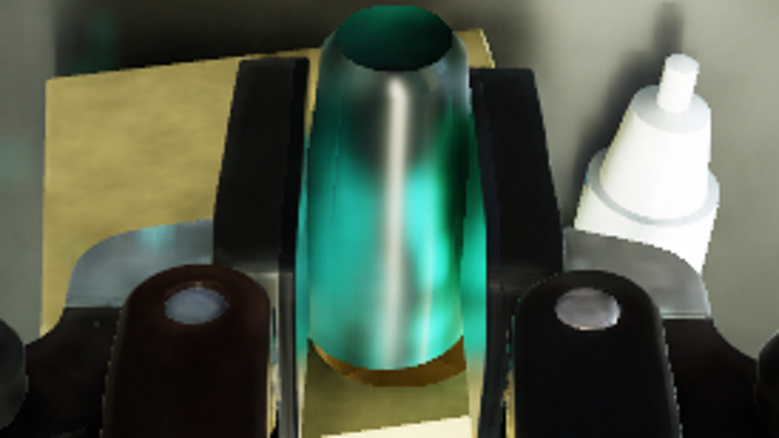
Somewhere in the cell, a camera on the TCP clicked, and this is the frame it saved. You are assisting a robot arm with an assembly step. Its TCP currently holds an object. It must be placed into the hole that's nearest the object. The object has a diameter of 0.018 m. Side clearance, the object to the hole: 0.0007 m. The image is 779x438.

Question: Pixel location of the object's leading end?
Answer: (385, 305)

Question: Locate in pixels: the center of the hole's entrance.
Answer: (402, 319)

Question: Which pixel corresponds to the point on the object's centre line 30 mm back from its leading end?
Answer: (385, 72)

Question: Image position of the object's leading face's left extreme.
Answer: (298, 307)

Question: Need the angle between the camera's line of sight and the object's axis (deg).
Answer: 46 degrees

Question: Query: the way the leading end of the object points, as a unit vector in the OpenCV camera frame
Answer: [-0.01, 0.86, 0.51]

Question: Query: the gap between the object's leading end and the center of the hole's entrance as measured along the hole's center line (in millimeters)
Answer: 1.9 mm

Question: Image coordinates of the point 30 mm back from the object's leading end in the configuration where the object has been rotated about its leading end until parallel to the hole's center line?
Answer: (374, 70)

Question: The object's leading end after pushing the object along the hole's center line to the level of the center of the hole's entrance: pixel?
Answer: (385, 319)

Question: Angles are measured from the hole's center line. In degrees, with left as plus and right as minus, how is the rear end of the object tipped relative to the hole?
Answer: -2°

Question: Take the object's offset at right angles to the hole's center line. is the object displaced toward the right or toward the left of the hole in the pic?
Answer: toward the left

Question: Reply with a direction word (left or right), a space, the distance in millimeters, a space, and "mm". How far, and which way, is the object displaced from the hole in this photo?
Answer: left 1.8 mm
